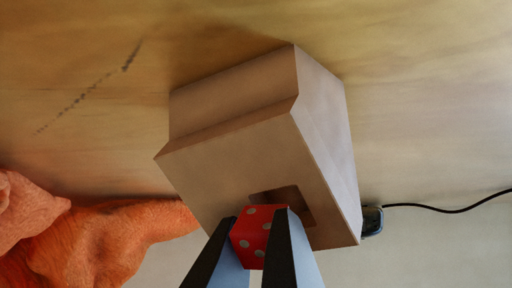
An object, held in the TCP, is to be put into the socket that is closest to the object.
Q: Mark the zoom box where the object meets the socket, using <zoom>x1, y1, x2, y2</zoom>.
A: <zoom>190, 118, 360, 288</zoom>
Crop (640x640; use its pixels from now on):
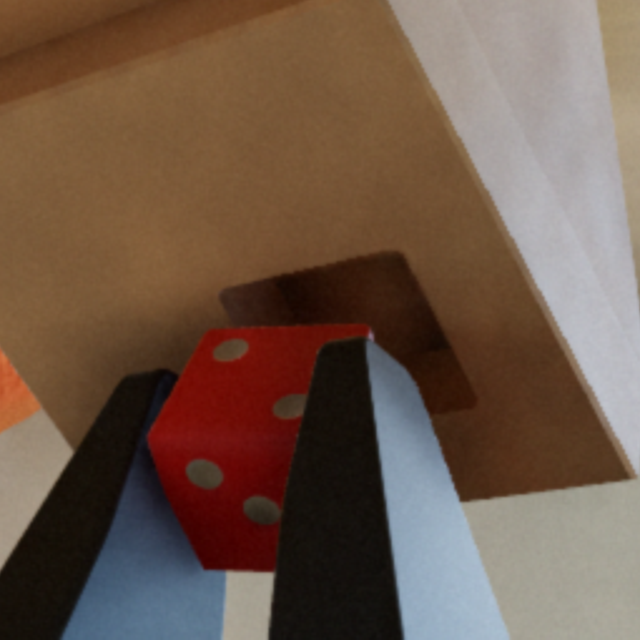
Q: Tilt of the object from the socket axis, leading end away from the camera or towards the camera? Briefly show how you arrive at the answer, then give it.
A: If it were straight, the object would be seen about 47° from end-on
It's seen about 43° from end-on
Its rear end leans 47 - 43 = 4° towards the camera, so its leading end points away from the camera
Answer: away
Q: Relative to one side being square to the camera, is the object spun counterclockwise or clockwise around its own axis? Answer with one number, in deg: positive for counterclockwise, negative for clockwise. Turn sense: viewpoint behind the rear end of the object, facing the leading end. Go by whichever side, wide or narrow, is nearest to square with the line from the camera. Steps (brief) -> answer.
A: Across its leading end, its midline runs from (221, 391) to (389, 389)
Square to the camera, that would run from (221, 353) to (387, 427)
So it's rolled about 32° counterclockwise
Answer: 32
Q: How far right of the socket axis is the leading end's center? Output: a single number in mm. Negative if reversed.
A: -2.1
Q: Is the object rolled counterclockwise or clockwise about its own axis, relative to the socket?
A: clockwise
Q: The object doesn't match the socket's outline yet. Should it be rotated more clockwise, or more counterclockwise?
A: It should be rotated more counterclockwise.
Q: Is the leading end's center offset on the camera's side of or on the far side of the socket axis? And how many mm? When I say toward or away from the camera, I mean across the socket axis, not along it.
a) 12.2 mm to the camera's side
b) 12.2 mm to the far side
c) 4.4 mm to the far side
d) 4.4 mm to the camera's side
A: c
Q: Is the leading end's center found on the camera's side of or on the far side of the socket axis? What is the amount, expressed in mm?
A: far side, 4.4 mm
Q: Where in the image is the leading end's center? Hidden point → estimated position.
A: (303, 390)
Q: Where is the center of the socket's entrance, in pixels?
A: (346, 348)
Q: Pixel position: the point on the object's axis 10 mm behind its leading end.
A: (271, 467)
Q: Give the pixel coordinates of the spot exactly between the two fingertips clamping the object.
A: (276, 364)
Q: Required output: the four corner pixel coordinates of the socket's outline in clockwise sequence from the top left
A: (209, 291), (398, 247), (487, 405), (300, 437)
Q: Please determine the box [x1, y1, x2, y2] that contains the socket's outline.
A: [209, 247, 487, 437]
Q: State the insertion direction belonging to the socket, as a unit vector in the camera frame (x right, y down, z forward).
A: [0.31, -0.54, 0.79]
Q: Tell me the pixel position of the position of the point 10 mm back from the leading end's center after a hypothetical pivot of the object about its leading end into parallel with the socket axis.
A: (269, 474)
